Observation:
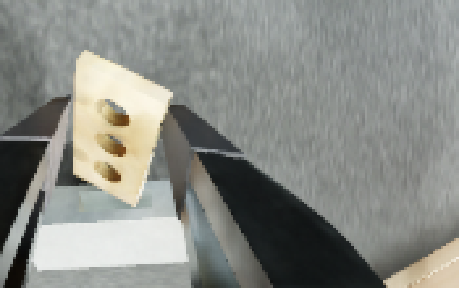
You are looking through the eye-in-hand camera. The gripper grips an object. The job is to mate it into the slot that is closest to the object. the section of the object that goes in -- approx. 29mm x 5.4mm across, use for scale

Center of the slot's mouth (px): (114, 199)
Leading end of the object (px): (106, 184)
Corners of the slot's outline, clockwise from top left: (79, 192), (150, 187), (152, 207), (77, 212)
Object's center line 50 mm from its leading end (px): (117, 115)
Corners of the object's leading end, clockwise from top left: (80, 162), (140, 195), (134, 207), (73, 173)
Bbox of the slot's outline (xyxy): [77, 187, 152, 212]
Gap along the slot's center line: 23.6 mm
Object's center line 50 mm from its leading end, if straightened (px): (89, 108)
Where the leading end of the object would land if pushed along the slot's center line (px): (112, 211)
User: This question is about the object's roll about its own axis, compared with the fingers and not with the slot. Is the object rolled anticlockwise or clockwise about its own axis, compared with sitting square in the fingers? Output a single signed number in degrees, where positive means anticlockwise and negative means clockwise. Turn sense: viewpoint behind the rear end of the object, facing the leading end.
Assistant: -25
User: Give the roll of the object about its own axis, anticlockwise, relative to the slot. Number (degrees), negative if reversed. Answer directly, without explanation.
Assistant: -28
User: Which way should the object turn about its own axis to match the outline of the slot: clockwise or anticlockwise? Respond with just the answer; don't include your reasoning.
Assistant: Anticlockwise
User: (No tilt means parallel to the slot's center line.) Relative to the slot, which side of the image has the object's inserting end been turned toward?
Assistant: Left
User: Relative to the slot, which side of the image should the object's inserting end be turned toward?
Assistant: Right
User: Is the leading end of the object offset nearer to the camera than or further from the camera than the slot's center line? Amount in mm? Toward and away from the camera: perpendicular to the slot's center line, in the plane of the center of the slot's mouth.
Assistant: Nearer, 5.0 mm
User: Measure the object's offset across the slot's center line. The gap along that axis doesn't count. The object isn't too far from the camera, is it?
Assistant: No, it isn't.
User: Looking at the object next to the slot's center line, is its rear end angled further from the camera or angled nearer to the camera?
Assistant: Nearer
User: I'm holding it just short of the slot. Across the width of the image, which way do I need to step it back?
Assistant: To the right.
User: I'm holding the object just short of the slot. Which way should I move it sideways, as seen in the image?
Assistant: Right.
